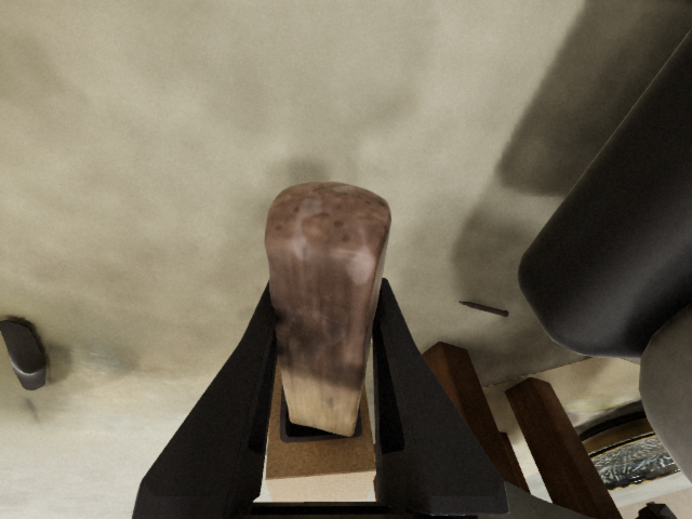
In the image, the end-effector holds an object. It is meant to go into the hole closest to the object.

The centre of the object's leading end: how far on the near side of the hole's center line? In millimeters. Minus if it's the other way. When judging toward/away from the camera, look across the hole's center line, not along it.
-0.1

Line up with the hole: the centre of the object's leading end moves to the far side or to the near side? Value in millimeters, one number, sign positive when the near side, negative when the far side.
0.1

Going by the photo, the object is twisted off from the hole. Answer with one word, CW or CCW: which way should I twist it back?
CCW

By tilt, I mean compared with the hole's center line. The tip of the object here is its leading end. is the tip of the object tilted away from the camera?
yes

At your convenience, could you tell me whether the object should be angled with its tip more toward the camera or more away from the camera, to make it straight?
Toward

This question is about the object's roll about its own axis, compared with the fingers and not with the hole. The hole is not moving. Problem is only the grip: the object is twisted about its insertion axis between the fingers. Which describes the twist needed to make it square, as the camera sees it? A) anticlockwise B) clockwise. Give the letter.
A

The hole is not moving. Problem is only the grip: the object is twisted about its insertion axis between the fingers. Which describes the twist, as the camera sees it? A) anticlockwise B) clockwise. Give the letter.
B

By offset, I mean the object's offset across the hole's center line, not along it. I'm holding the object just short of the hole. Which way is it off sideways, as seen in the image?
Right.

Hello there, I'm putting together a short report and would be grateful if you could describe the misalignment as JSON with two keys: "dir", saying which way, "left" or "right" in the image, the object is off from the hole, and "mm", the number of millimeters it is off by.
{"dir": "right", "mm": 3.9}

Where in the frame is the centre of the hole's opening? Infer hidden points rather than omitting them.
(320, 405)

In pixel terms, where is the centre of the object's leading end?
(327, 403)

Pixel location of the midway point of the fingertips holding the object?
(329, 281)

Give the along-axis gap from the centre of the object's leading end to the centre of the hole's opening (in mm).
2.2 mm

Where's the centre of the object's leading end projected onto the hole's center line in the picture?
(320, 403)

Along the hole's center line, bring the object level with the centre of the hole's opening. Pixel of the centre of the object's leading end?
(327, 405)

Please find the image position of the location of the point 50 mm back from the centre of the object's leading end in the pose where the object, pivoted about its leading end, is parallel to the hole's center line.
(329, 356)
